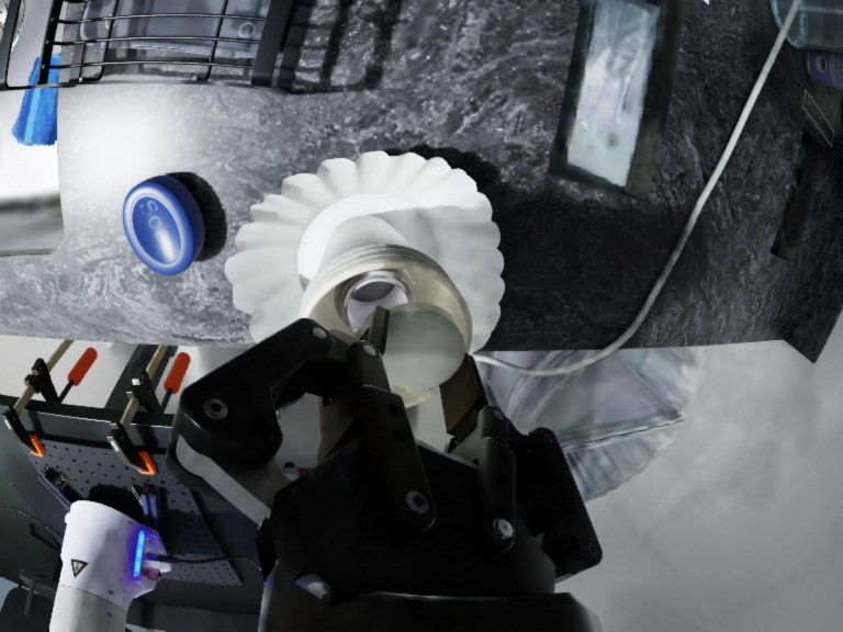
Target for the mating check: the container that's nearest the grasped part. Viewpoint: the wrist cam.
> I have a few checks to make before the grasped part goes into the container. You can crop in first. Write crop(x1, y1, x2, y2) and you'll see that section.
crop(130, 120, 500, 490)
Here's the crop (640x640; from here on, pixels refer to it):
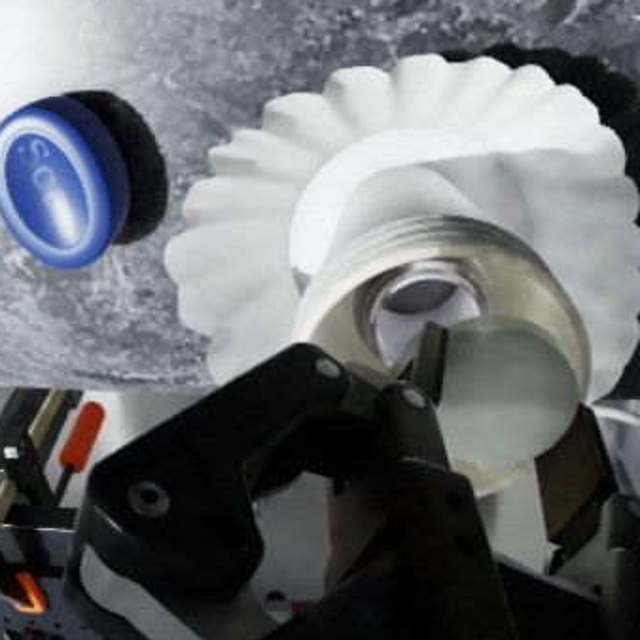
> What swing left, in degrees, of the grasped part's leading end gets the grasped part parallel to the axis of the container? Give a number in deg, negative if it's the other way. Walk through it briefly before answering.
Leading end at (494, 386)
10 mm back along its center line: (495, 408)
If it were straight, that would be at (503, 408)
The difference has a component of 8.0 px left
At about 3.95 px/mm, that's 8.0 / 3.95 = 2.0 mm
Its tail end leans asin(2.0 / 10) = 12° that way, so its leading end points right
=> 12
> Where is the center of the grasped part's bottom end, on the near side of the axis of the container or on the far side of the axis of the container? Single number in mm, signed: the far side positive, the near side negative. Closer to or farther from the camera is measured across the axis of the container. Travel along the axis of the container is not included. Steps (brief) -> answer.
Leading end at (494, 386), container at (444, 391)
Gap along the axis ≈ 6.6 mm
Pushed straight in, it lands at (489, 372)
Its miss has a component of 3.8 px to the near side
Scale that way ≈ 2.98 px/mm
Offset = 3.8 / 2.98 = 1.3 mm
=> -1.3
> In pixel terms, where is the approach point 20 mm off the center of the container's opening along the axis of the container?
(456, 436)
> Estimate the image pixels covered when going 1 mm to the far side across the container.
3.0
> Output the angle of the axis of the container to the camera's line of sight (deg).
36
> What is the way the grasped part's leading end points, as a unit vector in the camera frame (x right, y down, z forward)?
[-0.02, -0.50, 0.87]
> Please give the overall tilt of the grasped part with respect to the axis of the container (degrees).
12
